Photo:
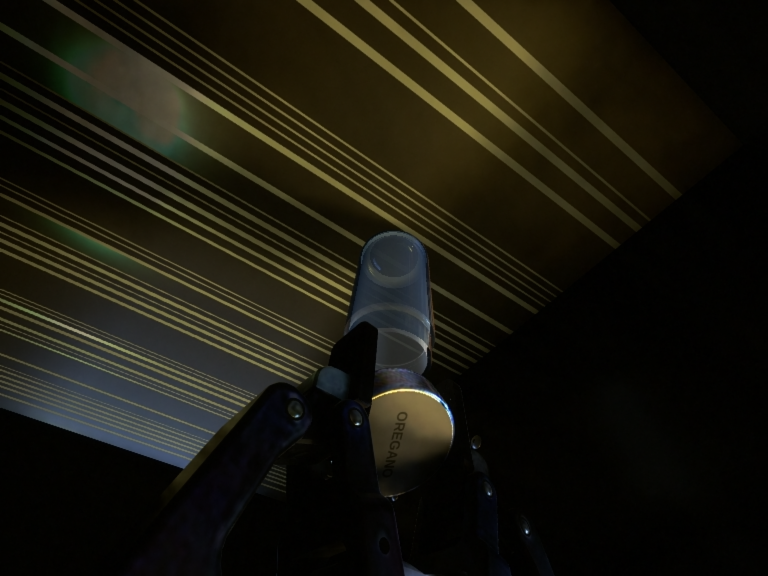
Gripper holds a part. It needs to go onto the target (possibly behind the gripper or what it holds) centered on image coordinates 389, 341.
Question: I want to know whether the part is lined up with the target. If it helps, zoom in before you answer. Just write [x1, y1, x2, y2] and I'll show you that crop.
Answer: [230, 280, 500, 550]
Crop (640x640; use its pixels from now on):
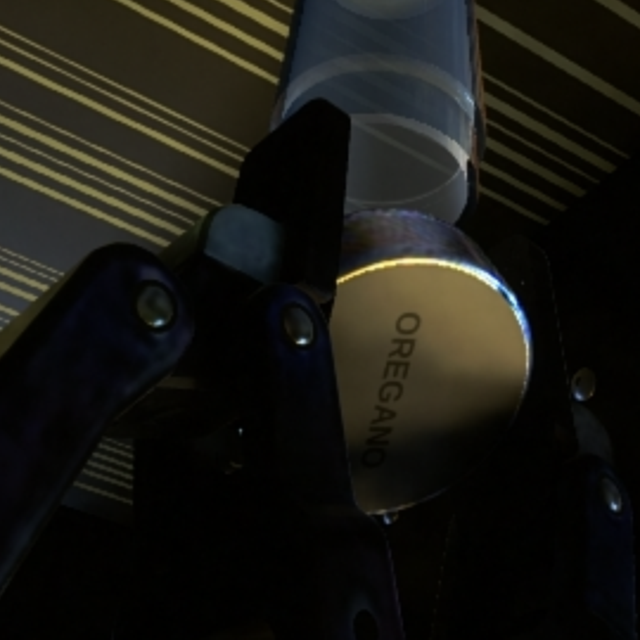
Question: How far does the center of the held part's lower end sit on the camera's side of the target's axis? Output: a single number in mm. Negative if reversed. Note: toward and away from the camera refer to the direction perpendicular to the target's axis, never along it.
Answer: 0.0
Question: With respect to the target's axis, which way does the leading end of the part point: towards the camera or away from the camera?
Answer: Away
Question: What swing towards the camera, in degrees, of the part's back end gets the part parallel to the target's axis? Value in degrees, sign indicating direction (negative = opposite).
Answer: -21
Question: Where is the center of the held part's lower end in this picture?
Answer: (369, 334)
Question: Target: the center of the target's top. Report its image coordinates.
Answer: (377, 146)
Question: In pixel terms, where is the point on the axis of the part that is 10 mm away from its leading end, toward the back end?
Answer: (386, 374)
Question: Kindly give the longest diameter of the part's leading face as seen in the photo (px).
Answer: 284 px
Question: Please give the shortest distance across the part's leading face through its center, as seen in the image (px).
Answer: 230 px
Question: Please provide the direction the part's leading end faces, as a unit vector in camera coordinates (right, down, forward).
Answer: [-0.26, -0.26, 0.93]
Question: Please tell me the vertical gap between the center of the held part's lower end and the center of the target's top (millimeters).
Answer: 42.2 mm
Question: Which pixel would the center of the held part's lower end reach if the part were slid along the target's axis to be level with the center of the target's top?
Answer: (379, 146)
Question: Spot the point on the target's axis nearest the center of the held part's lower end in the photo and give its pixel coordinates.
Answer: (366, 333)
